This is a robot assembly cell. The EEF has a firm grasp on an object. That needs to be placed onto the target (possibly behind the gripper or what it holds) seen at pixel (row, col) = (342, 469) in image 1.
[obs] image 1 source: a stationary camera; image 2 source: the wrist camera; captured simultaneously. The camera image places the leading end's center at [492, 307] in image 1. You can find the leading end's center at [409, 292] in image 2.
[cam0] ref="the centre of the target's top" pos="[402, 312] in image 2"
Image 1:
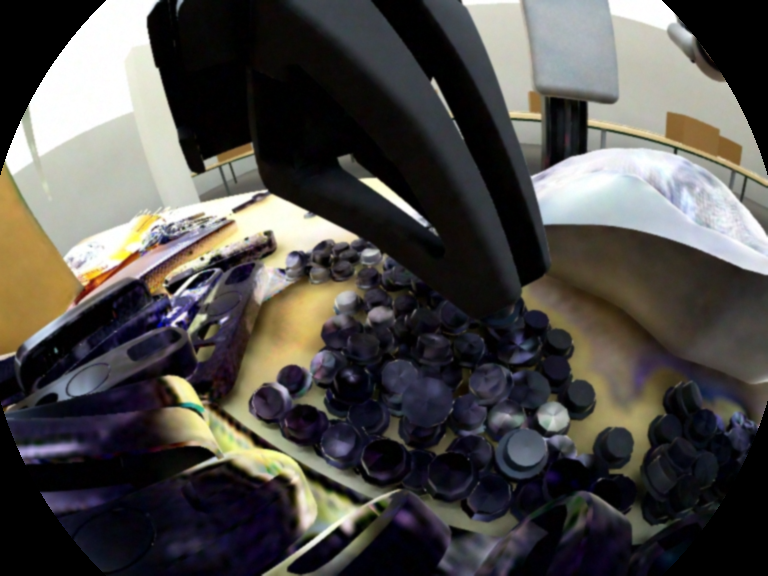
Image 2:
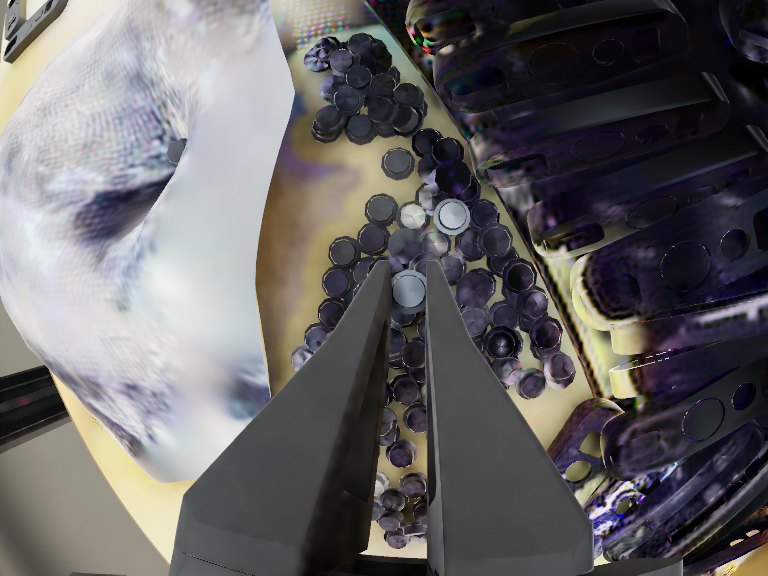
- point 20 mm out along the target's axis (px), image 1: [472, 292]
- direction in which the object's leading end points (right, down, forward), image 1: [0.08, 0.74, 0.67]
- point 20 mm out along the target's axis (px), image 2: [399, 320]
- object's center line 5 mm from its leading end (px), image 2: [408, 291]
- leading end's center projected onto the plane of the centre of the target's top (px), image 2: [411, 287]
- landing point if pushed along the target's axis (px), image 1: [484, 363]
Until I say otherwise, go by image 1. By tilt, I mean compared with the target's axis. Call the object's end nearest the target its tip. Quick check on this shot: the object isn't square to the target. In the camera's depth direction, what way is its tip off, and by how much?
Away from the camera, 4°
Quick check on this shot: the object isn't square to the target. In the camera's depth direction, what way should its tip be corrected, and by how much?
Toward the camera, 4°
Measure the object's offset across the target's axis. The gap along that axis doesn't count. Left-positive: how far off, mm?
-5.4 mm
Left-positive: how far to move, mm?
5.4 mm
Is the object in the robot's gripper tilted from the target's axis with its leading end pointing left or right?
left
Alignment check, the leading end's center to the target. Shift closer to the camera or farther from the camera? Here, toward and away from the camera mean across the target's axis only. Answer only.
farther
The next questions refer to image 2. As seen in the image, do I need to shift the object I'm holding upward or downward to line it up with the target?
downward
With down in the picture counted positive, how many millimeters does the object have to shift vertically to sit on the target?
8.8 mm
